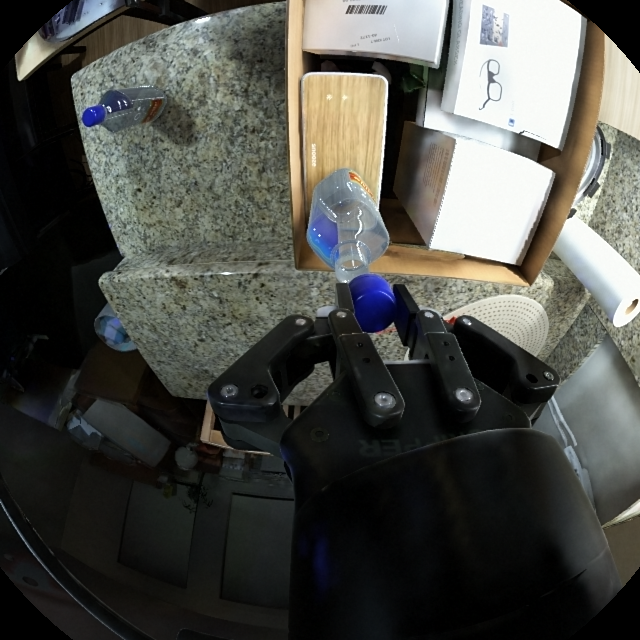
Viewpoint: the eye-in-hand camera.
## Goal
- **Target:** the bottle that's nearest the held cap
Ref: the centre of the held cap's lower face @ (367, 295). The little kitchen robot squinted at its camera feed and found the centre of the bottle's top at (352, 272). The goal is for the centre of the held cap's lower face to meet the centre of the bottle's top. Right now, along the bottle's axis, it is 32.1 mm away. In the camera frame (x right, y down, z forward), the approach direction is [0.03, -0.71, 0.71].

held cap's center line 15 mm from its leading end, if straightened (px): (370, 312)
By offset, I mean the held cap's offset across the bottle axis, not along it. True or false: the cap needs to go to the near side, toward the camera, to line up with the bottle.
False
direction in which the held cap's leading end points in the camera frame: [-0.01, -0.53, 0.85]
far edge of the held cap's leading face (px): (370, 316)
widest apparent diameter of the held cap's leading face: 48 px
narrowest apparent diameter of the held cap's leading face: 42 px
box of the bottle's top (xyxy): [335, 258, 369, 286]
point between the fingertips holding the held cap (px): (368, 296)
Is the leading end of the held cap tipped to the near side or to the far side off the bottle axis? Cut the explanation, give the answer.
far side
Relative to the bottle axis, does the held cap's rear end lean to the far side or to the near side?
near side
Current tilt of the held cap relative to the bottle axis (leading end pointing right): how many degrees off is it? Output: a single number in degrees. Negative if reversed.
-4
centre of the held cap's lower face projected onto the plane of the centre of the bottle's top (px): (362, 267)
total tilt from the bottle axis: 13 degrees
